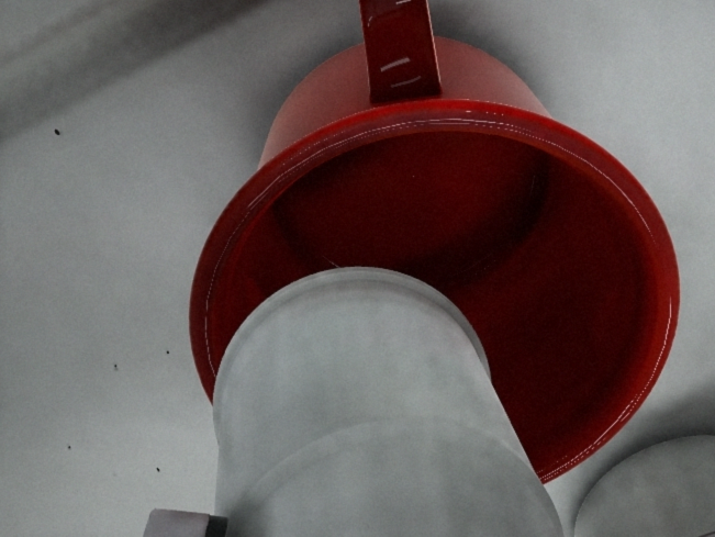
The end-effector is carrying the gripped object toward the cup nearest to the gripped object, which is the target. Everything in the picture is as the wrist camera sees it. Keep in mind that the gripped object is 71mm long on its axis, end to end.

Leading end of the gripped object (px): (355, 399)
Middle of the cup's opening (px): (441, 341)
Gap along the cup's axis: 15 mm
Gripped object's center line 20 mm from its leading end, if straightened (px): (355, 491)
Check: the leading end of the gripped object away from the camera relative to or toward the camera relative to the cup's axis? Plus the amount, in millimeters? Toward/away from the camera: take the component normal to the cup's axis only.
1 mm toward
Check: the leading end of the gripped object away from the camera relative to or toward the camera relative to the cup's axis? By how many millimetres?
1 mm toward
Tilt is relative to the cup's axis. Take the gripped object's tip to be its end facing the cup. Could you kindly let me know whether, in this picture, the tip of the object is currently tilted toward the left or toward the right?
The tip is tilted toward the left.
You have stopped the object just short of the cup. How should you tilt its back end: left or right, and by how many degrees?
Left, 6°
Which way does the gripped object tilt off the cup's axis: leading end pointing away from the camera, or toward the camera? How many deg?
15° away
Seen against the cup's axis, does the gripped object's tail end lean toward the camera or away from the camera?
Toward
